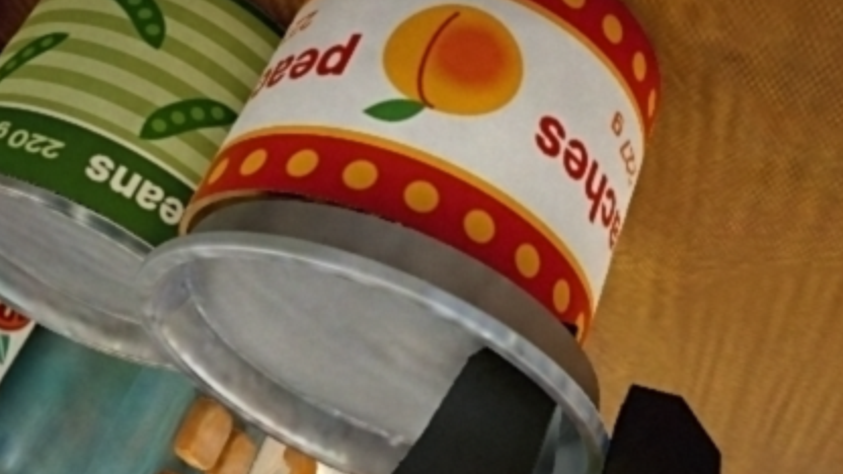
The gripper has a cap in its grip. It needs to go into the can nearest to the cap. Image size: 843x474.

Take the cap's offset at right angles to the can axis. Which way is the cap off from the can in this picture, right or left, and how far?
Right, 3.5 mm
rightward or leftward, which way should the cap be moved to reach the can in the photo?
leftward
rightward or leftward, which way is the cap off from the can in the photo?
rightward
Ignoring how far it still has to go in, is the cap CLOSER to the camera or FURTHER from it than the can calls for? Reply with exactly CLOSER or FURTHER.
CLOSER
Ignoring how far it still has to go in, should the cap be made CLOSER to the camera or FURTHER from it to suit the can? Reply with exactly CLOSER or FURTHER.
FURTHER
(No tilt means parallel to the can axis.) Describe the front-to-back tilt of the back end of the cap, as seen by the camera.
Leaning toward the camera
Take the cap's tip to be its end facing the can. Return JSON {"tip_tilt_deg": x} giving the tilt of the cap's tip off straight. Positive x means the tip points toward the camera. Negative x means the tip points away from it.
{"tip_tilt_deg": -3.4}
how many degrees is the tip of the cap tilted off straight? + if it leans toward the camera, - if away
-3.4°
